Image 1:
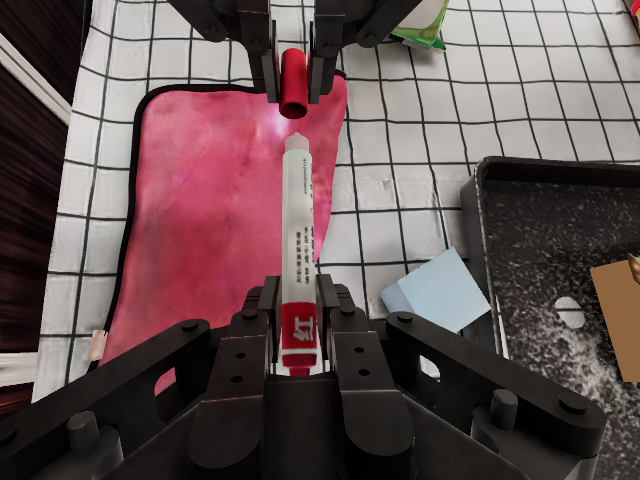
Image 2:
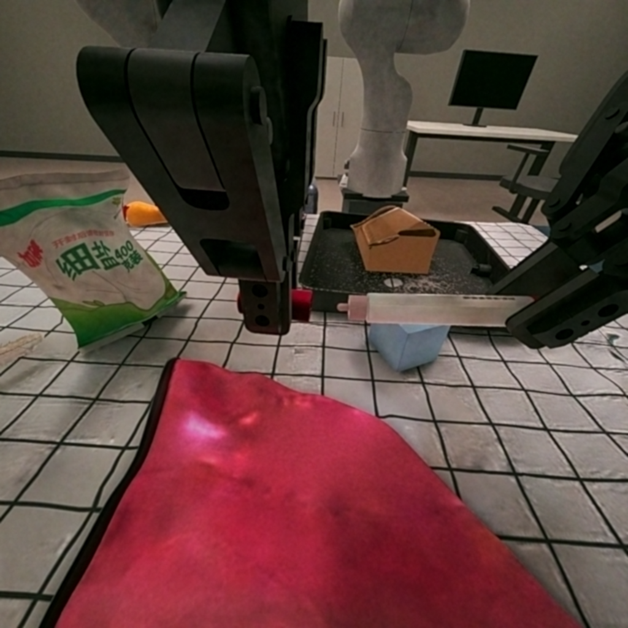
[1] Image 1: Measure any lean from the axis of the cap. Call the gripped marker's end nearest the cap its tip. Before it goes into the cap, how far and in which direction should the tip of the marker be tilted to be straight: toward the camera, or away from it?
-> 5° toward the camera
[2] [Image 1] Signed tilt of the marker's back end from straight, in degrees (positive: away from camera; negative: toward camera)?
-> -5°
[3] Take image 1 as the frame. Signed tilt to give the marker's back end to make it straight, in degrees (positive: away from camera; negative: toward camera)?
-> +5°
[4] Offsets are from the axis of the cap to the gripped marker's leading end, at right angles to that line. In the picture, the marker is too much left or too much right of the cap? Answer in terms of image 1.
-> Too much right
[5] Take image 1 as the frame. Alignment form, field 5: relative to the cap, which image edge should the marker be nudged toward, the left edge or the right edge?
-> Left edge
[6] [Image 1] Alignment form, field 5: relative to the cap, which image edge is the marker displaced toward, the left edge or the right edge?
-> Right edge
